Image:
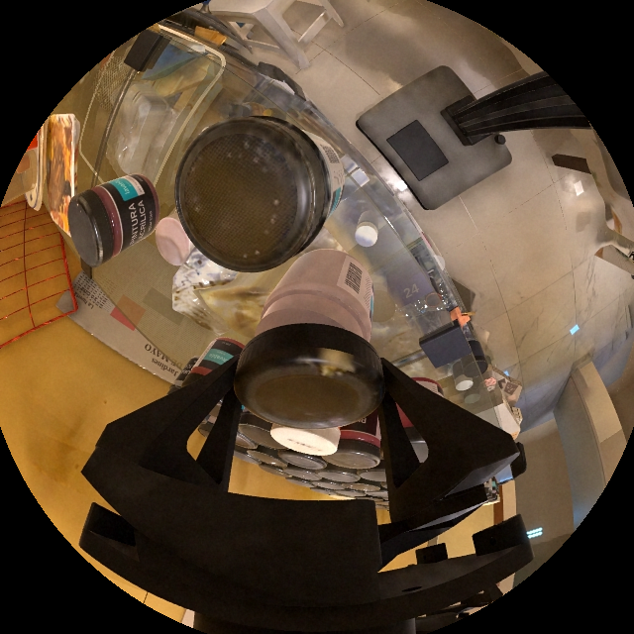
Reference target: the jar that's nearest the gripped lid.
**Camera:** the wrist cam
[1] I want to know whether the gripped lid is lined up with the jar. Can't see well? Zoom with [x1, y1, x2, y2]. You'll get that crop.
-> [200, 230, 450, 480]
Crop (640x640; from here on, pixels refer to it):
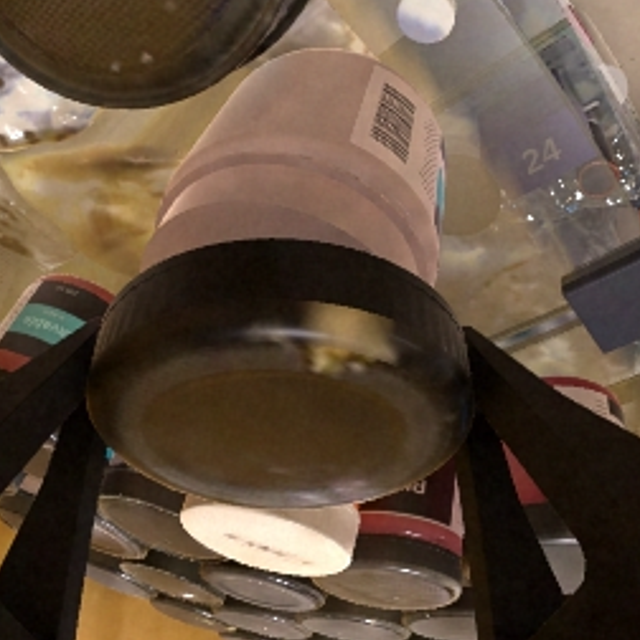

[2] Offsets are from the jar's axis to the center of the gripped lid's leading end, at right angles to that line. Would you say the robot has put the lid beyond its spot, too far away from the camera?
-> No

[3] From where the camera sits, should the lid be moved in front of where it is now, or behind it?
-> behind

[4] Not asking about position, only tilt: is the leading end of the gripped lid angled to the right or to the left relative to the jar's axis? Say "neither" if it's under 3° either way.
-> left

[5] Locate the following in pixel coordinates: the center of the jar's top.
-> (270, 316)

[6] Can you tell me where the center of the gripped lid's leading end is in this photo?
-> (281, 374)

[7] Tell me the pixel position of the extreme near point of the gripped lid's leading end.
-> (330, 243)

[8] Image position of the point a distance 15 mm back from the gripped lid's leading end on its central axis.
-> (278, 444)

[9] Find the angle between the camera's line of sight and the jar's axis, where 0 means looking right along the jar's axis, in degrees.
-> 50.2°

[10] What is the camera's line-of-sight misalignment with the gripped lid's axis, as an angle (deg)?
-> 55.0°

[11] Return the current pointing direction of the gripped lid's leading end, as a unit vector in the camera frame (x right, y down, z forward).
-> [0.01, -0.65, 0.76]

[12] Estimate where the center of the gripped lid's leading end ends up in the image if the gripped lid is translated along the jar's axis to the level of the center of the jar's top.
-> (303, 305)
